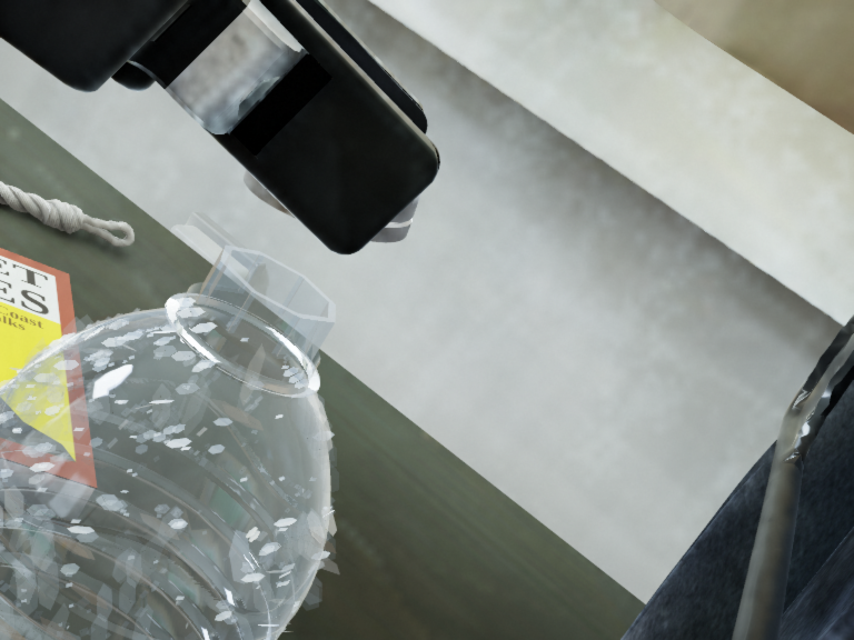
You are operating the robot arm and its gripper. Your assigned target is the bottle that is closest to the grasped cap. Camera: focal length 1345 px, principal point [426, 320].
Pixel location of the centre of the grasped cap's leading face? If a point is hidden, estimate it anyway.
[325, 206]
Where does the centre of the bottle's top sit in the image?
[280, 283]
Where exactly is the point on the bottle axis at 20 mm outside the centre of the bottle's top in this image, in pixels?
[339, 183]
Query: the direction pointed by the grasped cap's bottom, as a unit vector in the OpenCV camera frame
[-0.35, 0.89, 0.30]
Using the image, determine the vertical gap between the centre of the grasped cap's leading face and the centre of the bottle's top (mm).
15.5 mm
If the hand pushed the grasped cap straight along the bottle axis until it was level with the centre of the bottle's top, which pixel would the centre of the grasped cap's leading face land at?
[279, 283]
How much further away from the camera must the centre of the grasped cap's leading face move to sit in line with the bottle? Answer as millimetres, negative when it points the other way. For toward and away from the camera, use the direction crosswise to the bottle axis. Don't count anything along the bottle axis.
0.2
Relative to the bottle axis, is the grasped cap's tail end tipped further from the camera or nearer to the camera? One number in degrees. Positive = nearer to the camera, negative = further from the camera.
1
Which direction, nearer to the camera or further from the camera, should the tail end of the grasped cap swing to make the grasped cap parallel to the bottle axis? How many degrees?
Further, 1 degree
